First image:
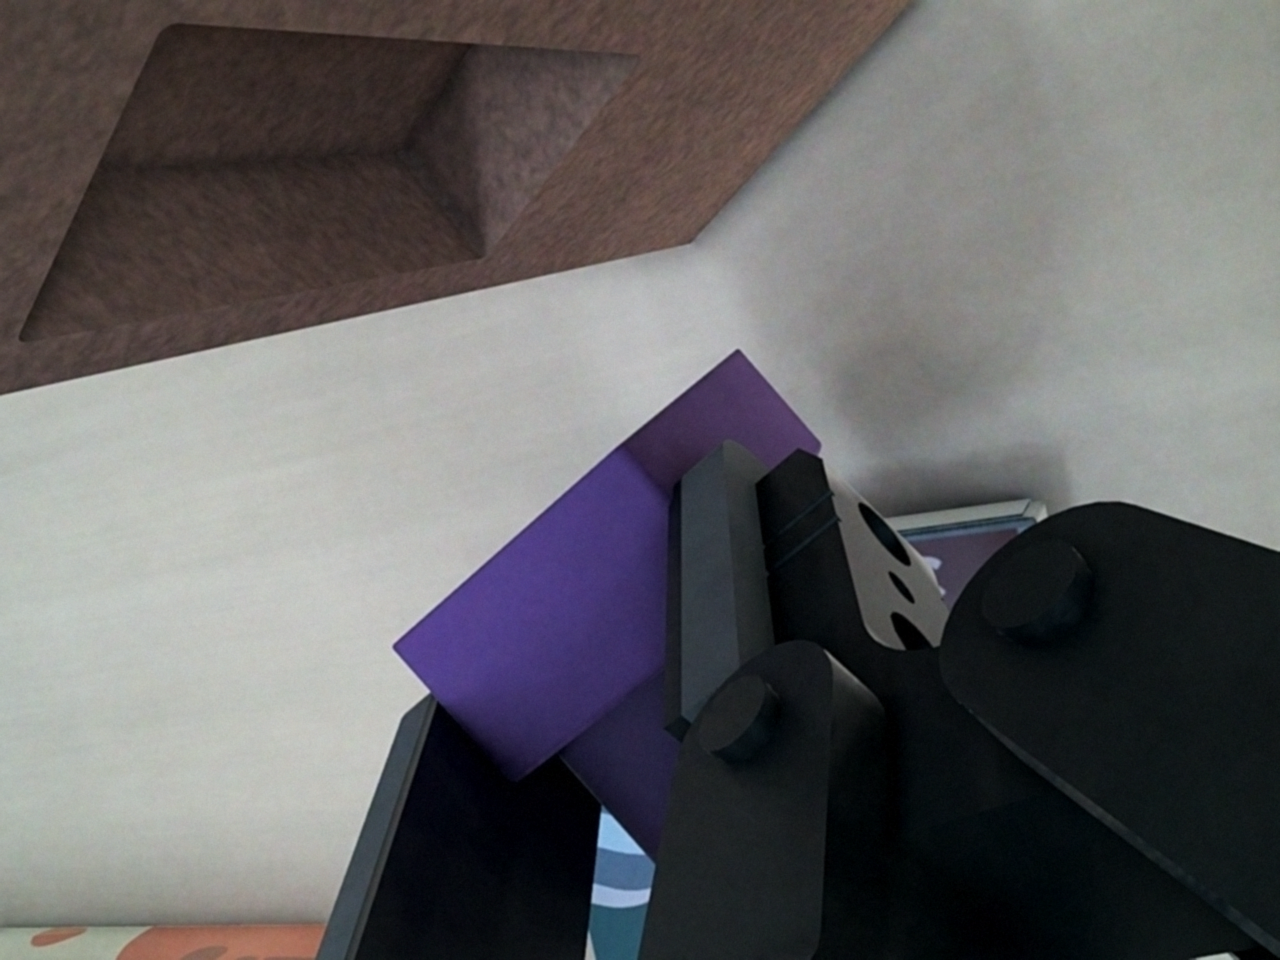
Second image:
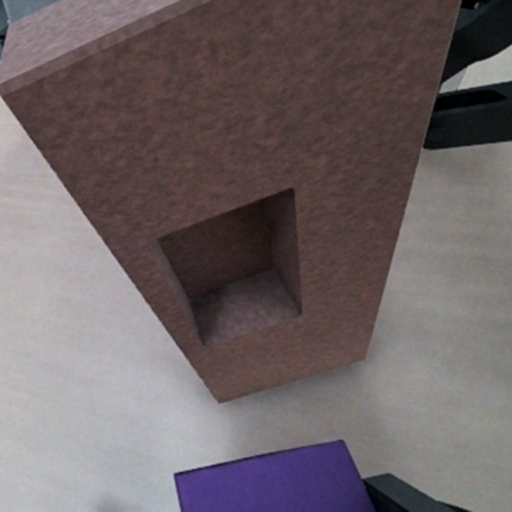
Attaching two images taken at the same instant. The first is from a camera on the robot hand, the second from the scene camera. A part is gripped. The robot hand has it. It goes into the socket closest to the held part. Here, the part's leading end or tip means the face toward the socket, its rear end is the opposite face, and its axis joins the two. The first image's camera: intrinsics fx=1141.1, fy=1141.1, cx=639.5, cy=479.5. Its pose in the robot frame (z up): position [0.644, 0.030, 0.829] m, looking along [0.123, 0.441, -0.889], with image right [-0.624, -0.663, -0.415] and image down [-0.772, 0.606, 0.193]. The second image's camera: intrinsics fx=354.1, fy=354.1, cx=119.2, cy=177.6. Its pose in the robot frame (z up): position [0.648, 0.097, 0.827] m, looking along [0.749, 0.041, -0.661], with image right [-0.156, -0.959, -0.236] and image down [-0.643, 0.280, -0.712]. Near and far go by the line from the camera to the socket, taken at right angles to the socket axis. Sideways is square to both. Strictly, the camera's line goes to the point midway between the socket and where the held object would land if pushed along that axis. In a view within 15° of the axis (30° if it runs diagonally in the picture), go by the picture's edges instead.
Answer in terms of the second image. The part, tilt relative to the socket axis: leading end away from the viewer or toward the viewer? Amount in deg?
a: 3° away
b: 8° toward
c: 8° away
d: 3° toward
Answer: b

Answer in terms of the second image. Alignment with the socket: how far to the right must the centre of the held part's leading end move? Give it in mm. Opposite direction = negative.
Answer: 16.7

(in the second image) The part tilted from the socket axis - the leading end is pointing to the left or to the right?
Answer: right

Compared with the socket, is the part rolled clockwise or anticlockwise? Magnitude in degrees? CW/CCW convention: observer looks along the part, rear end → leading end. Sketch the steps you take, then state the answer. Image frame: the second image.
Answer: Across its leading end, its midline runs from [173, 474] to [298, 447]
Matched to the socket, that would run from [174, 473] to [301, 446]
So it's rolled about 13° clockwise
Final answer: clockwise, 13°

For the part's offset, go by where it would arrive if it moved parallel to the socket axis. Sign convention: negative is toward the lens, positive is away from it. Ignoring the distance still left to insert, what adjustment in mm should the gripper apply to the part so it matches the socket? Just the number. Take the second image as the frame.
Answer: -22.0

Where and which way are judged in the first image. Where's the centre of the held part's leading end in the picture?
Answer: [594, 471]

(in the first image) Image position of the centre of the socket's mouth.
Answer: [376, 177]

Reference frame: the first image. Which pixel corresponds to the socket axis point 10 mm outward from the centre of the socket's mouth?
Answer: [438, 255]

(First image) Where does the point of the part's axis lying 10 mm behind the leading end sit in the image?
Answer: [650, 535]

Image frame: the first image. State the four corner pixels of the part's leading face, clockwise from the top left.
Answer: [386, 649], [619, 444], [739, 346], [579, 487]

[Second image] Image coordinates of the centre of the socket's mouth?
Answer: [238, 286]

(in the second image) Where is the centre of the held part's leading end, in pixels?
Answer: [236, 460]

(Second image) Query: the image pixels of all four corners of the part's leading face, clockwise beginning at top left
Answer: [173, 473], [271, 452], [345, 438], [173, 475]

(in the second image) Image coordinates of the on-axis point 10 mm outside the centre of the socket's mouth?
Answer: [255, 321]

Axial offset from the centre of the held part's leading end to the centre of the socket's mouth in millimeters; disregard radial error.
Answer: 31.4 mm

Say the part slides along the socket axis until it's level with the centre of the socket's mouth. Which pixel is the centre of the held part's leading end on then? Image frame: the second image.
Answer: [195, 336]

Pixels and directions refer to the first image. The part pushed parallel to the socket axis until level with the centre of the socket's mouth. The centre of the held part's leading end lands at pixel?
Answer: [433, 270]

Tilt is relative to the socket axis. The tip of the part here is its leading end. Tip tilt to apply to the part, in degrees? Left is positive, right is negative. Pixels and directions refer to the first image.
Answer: -2°

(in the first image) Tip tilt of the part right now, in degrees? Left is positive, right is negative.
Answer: +2°
